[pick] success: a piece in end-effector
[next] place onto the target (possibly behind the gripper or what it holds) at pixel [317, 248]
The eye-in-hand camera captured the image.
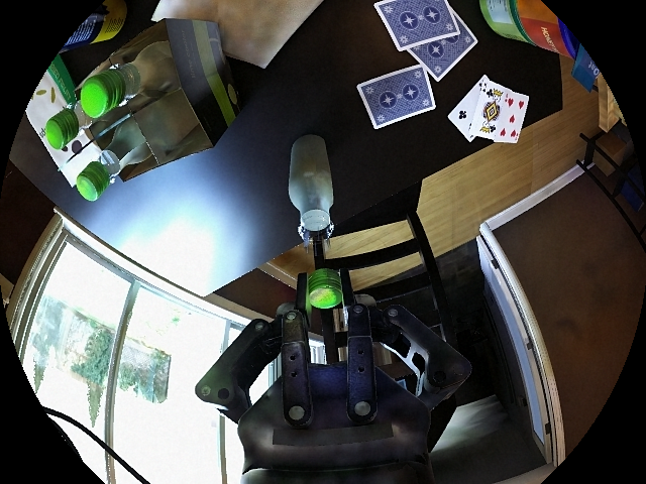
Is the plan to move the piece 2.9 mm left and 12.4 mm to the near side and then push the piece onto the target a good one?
No. Tilt the piece's tail end 11° to the far side, pivoting on its leading end. Then make that move, and guide it straight on.
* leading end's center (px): [324, 280]
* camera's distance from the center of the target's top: 17.1 cm
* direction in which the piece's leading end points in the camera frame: [-0.07, -0.62, 0.78]
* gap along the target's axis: 21.1 mm
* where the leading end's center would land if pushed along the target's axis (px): [322, 257]
